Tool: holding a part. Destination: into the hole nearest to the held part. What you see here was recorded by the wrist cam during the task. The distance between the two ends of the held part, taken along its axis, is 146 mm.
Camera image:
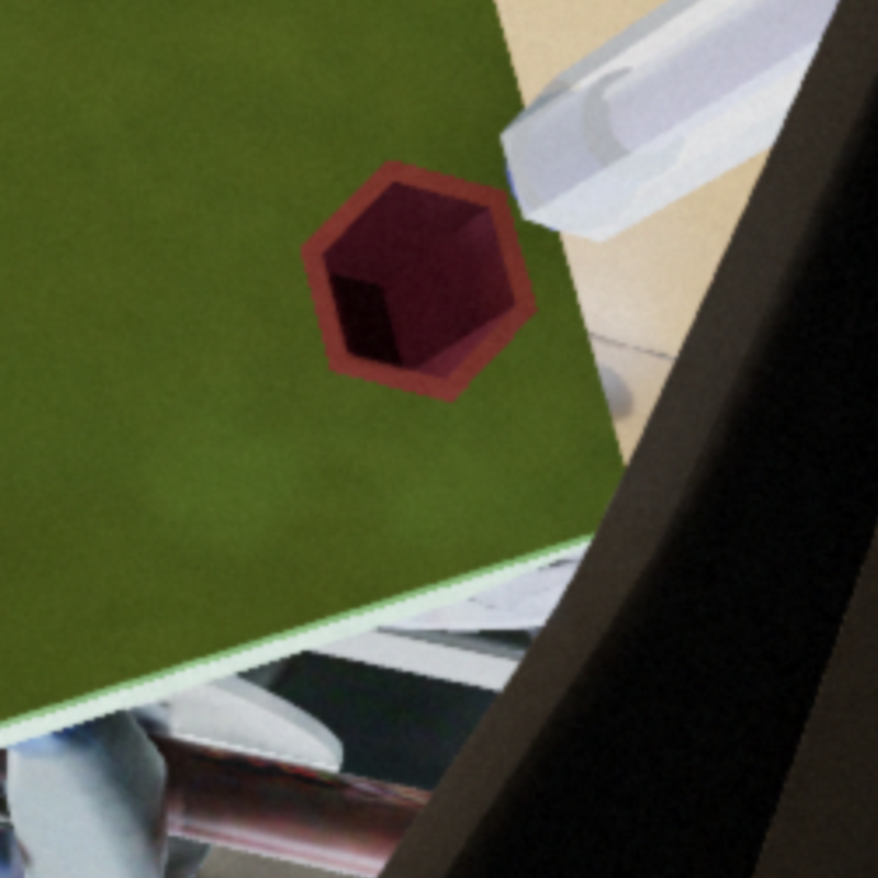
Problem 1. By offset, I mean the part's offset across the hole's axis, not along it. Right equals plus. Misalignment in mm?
-2 mm

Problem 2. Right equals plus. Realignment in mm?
2 mm

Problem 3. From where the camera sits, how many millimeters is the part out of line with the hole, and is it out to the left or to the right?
2 mm, to the left

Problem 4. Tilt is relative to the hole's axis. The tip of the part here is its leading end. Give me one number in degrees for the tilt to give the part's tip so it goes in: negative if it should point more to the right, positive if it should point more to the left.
-4°

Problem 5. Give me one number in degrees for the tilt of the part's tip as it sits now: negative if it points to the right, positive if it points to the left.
+4°

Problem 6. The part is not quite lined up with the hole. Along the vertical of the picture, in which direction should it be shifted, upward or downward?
Upward

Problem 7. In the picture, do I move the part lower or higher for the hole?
Move it higher in the picture.

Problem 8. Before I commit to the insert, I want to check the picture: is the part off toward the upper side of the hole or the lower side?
It's off toward the lower side in the picture.
